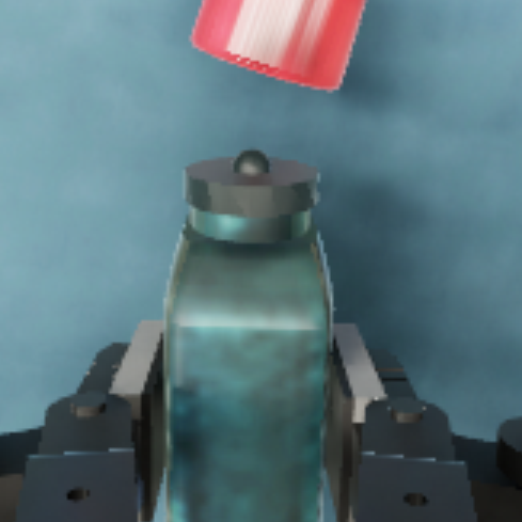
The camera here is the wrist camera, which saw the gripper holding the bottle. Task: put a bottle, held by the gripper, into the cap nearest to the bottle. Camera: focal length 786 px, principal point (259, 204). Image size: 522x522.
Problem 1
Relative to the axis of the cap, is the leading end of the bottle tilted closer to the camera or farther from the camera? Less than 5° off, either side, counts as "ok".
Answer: ok
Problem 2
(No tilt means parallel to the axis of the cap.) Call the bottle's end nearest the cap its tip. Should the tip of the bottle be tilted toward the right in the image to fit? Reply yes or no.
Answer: yes
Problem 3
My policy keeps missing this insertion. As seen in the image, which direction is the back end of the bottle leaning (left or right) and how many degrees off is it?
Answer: Right, 16 degrees
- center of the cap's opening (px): (264, 67)
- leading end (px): (252, 148)
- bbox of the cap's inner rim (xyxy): [200, 46, 328, 89]
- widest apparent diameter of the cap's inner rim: 134 px
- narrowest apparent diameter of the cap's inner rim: 10 px
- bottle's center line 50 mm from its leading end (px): (246, 405)
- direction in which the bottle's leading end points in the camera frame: [0.02, -0.96, -0.27]
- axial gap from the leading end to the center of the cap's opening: 13.1 mm
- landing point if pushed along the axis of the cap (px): (275, 76)
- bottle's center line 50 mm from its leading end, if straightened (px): (173, 397)
